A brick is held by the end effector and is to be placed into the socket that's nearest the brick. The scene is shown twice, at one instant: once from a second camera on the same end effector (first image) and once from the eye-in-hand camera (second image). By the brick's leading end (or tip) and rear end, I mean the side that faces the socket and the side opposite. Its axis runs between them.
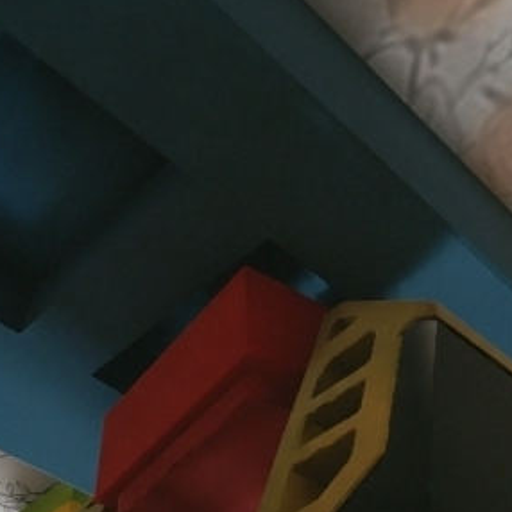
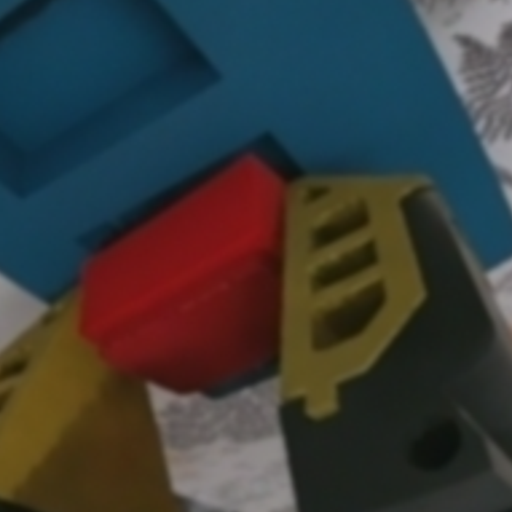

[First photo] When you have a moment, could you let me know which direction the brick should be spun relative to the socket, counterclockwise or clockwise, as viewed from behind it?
Clockwise

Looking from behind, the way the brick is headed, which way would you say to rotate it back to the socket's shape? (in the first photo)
Clockwise.

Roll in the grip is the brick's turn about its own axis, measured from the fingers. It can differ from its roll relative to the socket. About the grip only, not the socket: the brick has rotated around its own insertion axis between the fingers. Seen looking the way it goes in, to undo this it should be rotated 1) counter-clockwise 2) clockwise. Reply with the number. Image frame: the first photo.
2

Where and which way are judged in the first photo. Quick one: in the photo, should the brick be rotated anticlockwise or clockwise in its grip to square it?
It should be rotated clockwise in its grip.
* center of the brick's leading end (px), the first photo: [240, 378]
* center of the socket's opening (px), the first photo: [240, 358]
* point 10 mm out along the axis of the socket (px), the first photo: [237, 398]
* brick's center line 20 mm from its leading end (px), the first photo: [243, 468]
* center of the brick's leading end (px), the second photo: [211, 249]
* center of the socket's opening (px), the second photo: [209, 230]
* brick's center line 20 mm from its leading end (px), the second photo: [216, 325]
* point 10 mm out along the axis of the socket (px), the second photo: [215, 265]
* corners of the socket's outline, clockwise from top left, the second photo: [72, 239], [268, 130], [341, 215], [163, 305]
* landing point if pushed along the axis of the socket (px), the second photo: [208, 230]
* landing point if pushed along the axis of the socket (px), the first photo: [242, 357]
